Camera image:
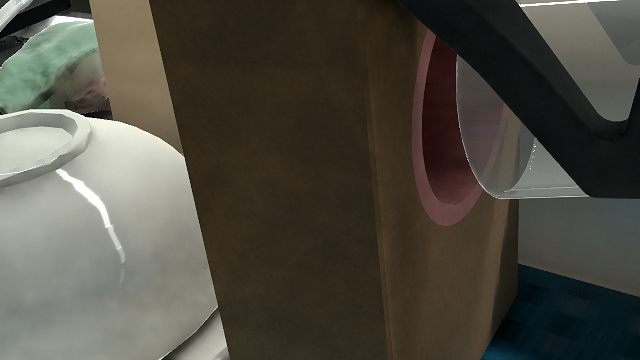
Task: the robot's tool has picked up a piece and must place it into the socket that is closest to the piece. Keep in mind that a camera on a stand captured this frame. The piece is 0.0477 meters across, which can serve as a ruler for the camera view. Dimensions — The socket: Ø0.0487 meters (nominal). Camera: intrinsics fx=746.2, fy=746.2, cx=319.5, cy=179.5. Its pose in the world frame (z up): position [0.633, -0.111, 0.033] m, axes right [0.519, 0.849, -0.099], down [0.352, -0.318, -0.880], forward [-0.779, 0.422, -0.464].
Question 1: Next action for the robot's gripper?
Tilt the piece's back end 9° down in the image and 4° away from the camera, pivoting on its leading end. Shift the piece 2.0 mm down in the image and 4.3 mm toward the camera. Then guide it straight in.

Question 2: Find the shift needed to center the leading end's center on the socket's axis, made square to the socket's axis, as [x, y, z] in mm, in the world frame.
[2.2, -4.2, -0.1]

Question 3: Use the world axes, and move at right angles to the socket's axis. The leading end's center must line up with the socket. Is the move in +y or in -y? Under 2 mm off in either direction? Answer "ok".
-y
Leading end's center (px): [501, 88]
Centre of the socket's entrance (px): [469, 93]
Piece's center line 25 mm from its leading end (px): [624, 81]
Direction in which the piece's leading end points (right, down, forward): [-0.81, -0.02, 0.58]
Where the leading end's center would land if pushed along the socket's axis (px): [477, 85]
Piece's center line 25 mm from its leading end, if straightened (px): [624, 101]
